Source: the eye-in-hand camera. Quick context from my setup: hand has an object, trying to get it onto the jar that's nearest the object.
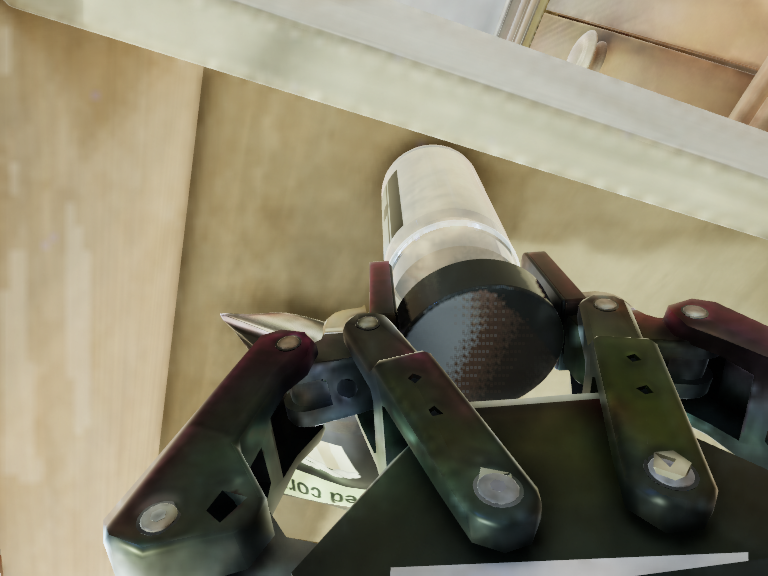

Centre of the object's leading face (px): [470, 325]
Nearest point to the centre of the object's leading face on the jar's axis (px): [461, 320]
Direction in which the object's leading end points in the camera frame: [-0.09, -0.58, 0.81]

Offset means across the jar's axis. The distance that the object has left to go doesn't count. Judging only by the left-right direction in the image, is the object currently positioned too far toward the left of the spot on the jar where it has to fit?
No

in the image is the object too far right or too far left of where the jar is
too far right

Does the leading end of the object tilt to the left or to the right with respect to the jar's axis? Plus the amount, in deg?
4 deg left

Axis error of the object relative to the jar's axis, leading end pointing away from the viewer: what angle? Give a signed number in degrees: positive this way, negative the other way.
-4

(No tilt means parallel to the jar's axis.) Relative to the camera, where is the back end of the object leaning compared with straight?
Away from the camera
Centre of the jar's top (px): [458, 305]
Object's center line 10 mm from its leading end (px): [478, 349]

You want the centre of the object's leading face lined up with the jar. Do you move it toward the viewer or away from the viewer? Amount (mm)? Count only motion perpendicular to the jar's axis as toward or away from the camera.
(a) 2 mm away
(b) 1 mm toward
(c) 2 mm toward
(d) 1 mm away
c

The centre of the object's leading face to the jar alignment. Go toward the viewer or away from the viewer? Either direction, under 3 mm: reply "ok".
ok
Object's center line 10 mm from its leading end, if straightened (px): [476, 347]
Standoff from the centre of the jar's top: 8 mm
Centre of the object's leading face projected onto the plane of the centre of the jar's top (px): [466, 309]
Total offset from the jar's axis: 3 mm
